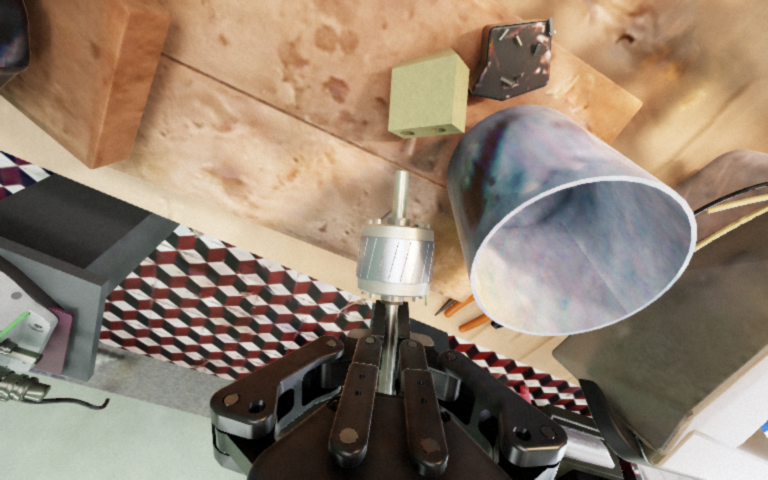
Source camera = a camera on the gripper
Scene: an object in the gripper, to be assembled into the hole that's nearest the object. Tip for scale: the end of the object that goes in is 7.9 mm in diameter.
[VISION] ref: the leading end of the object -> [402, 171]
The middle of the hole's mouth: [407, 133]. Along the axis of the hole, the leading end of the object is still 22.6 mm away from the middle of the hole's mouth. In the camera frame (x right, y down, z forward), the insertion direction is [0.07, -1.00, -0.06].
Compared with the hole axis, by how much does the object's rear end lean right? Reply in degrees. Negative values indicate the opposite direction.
-1

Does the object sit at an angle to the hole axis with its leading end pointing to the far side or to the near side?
far side

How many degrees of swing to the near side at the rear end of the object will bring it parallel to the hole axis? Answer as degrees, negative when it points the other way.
-4

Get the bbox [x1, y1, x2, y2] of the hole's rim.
[399, 131, 415, 135]

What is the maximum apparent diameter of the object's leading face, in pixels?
14

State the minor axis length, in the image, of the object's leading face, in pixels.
3

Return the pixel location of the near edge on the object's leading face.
[402, 169]

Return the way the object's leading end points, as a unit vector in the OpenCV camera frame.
[0.08, -1.00, 0.01]

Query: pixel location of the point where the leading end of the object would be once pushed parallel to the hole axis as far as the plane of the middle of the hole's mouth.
[405, 132]
